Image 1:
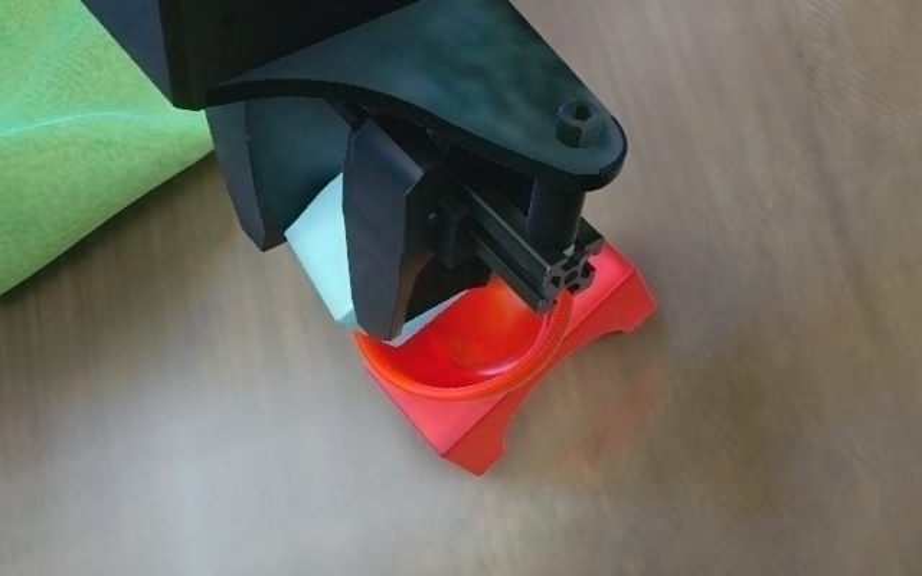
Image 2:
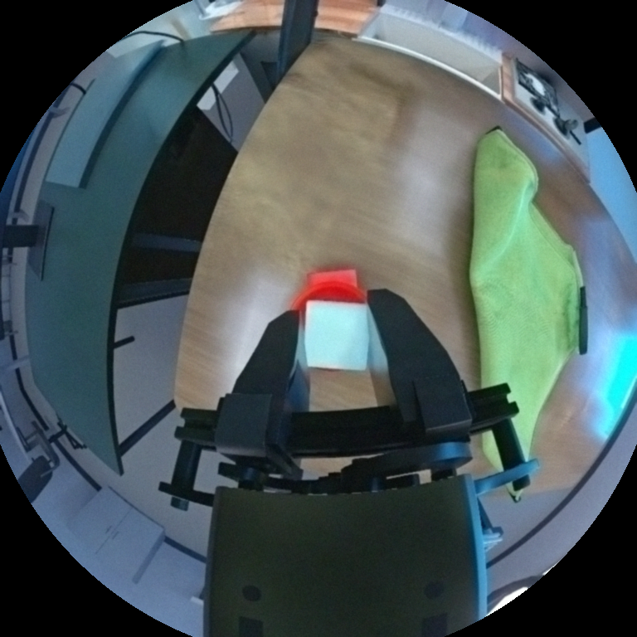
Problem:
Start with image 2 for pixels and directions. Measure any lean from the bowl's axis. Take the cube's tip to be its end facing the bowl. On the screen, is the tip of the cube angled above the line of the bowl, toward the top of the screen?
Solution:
No

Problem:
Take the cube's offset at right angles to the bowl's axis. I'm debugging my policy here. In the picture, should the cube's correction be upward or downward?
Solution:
Downward

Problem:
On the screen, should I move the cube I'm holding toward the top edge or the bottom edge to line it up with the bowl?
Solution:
bottom

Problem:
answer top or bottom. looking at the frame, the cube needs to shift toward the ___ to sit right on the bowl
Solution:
bottom

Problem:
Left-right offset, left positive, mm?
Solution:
-2 mm
